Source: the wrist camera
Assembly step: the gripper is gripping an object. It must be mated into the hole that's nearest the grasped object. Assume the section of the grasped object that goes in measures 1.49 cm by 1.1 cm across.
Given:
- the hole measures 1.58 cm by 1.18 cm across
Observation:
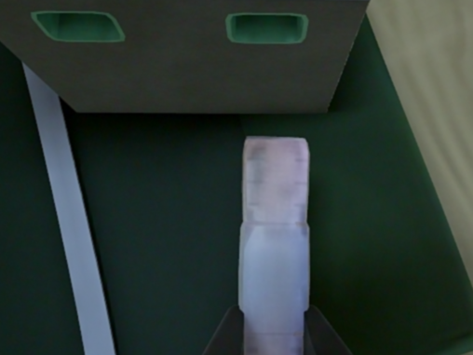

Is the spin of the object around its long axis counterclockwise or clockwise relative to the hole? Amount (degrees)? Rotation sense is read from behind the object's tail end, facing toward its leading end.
Clockwise, 4°
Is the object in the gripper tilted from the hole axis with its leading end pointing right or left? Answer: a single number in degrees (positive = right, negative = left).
1
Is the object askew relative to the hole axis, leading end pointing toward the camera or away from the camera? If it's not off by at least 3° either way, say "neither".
Toward
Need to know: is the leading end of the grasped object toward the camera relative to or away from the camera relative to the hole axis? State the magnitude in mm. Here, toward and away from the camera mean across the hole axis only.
Away, 10 mm
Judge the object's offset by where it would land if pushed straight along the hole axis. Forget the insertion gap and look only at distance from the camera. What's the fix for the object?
Move it toward the camera.
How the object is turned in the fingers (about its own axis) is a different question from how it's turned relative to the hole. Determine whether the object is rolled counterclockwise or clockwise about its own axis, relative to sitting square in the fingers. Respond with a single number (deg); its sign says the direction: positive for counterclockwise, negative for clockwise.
-4
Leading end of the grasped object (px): (275, 138)
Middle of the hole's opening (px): (266, 29)
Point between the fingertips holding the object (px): (272, 325)
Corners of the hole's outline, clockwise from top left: (229, 14), (305, 15), (300, 42), (232, 41)
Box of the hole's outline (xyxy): [229, 14, 305, 42]
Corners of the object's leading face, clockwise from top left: (245, 133), (309, 135), (303, 143), (243, 141)
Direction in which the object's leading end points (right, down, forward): [0.02, -0.99, 0.14]
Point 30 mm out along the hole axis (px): (266, 161)
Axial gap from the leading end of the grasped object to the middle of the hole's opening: 22 mm
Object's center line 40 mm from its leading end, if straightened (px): (275, 319)
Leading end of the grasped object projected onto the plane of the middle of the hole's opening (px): (275, 49)
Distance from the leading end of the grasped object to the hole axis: 10 mm
